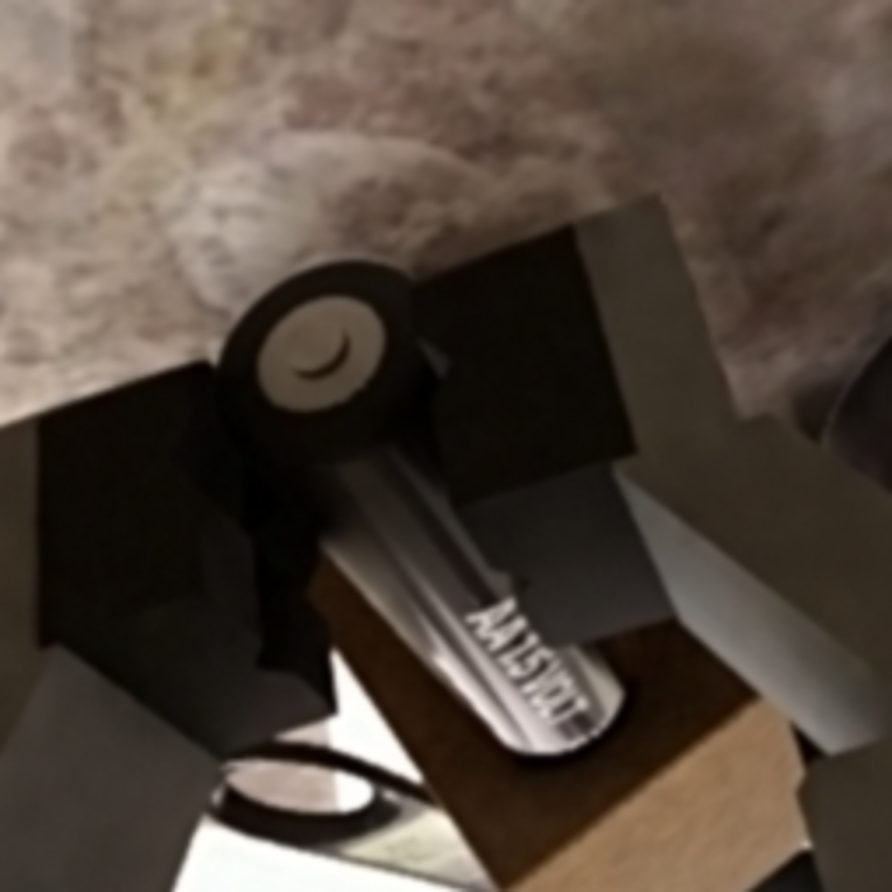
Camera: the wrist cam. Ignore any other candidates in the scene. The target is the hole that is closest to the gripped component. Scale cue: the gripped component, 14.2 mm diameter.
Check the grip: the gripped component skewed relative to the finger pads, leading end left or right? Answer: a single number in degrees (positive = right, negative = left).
0
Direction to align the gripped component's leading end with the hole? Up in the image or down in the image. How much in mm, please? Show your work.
Leading end at (550, 676), hole at (543, 673)
Gap along the axis ≈ 2.3 mm
Pushed straight in, it lands at (556, 686)
Its miss has a component of 14.9 px down in the image
Scale that way ≈ 10.62 px/mm
Offset = 14.9 / 10.62 = 1.4 mm
Answer: Up, 1.4 mm
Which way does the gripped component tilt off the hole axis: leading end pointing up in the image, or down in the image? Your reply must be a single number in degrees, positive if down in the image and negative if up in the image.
0
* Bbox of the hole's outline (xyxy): [449, 582, 642, 769]
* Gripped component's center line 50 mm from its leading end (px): (316, 348)
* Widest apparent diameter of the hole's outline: 200 px
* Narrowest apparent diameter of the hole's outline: 179 px
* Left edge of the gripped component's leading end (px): (471, 686)
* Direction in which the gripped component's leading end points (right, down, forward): [0.30, 0.46, 0.84]
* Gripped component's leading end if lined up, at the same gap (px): (537, 662)
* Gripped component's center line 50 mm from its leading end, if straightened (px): (325, 344)
